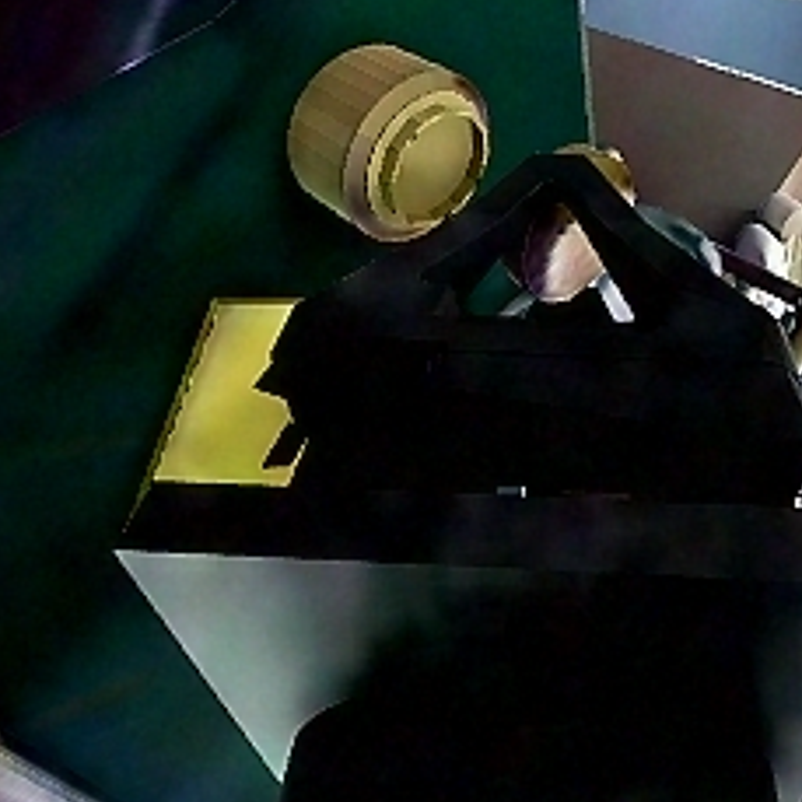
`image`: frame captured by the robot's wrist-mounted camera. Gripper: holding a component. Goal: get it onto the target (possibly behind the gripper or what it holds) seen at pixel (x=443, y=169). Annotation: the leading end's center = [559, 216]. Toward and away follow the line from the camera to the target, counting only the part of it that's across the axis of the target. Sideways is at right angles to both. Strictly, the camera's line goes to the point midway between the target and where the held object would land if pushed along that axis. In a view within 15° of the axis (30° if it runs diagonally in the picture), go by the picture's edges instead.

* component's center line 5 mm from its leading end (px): [573, 224]
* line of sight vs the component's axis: 53.5°
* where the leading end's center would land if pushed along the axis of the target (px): [477, 171]
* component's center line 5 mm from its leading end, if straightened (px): [574, 224]
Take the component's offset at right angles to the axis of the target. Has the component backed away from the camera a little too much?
Yes
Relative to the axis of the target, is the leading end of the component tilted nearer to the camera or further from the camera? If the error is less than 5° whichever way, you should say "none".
further
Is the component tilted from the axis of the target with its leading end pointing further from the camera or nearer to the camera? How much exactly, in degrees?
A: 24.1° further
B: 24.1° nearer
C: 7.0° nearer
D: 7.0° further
D
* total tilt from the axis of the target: 7.2°
